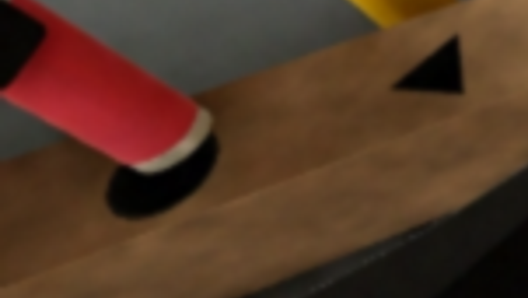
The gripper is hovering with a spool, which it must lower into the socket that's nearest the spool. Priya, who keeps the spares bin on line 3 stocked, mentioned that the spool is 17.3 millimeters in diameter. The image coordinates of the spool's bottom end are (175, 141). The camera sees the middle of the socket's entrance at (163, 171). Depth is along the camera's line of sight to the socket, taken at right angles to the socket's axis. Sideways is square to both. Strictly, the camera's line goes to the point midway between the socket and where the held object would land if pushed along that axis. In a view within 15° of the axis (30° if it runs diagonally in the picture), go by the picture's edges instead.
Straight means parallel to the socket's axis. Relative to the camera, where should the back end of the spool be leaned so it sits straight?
Toward the camera
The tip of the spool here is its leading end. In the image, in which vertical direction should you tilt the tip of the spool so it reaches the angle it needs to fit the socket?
Up
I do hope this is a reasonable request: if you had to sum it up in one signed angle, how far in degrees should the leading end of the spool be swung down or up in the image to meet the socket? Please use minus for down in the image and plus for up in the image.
+2°
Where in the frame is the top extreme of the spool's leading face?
(208, 111)
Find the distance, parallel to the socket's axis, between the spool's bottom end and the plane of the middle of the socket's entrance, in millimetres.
5 mm
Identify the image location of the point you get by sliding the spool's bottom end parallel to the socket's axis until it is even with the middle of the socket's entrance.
(188, 148)
